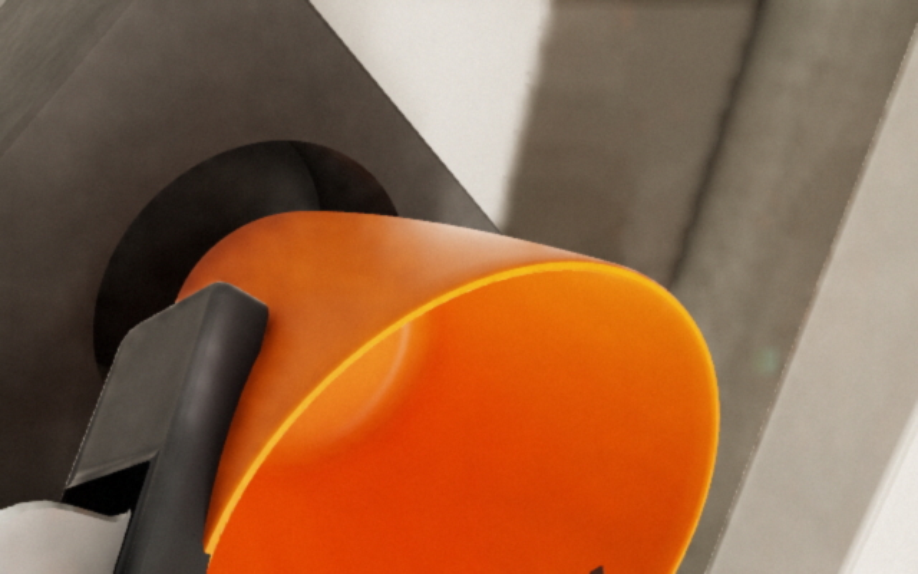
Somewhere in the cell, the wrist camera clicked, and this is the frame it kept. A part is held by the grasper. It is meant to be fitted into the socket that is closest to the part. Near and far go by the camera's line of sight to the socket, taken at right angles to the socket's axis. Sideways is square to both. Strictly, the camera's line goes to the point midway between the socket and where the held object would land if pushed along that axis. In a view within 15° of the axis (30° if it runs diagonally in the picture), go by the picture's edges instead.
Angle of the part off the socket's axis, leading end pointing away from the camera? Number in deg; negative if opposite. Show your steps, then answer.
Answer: Leading end at [293, 325]
50 mm back along its center line: [400, 442]
If it were straight, that would be at [446, 442]
The difference has a component of 32.2 px closer to the camera
At about 3.66 px/mm, that's 32.2 / 3.66 = 8.8 mm
Its rear end leans asin(8.8 / 50) = 10° that way, so its leading end points farther from the camera
So: 10

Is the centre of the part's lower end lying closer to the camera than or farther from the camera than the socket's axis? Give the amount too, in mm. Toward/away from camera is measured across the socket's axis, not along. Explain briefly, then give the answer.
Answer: Leading end at [293, 325], socket at [274, 307]
Gap along the axis ≈ 5.1 mm
Pushed straight in, it lands at [281, 316]
Its miss has a component of 11.1 px farther from the camera
Scale that way ≈ 3.68 px/mm
Offset = 11.1 / 3.68 = 3.0 mm
So: 3.0 mm farther

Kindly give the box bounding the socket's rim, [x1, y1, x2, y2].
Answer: [93, 141, 406, 456]

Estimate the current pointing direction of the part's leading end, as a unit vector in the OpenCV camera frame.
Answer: [-0.52, -0.33, 0.79]

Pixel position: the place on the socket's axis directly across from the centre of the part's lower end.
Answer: [286, 316]
